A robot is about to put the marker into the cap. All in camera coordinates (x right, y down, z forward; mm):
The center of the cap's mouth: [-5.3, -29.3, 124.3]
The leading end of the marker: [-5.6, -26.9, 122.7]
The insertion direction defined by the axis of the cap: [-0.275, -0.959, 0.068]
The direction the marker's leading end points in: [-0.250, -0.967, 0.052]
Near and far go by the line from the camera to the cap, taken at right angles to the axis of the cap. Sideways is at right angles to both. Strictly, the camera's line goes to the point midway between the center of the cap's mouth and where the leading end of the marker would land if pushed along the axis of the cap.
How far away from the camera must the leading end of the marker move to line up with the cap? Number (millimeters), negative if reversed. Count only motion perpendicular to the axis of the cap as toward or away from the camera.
1.4

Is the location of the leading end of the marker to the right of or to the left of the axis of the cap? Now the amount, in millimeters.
Left, 1.0 mm

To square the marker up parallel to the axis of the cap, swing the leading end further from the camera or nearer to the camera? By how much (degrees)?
Further, 1 deg

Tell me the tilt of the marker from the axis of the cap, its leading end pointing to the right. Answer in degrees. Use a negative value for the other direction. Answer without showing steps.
2
